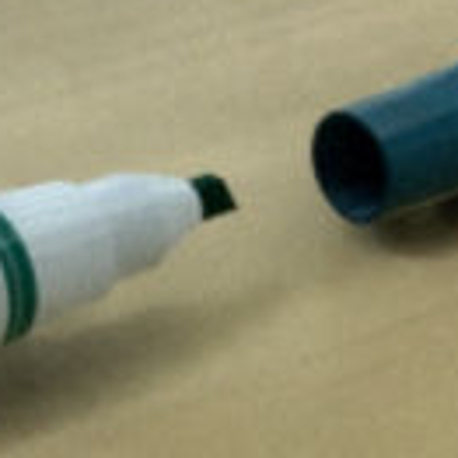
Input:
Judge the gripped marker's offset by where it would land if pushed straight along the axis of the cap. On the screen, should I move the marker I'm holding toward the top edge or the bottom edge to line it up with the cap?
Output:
bottom
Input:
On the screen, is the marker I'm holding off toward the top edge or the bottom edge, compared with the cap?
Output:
top
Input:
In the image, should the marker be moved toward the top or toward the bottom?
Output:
Bottom
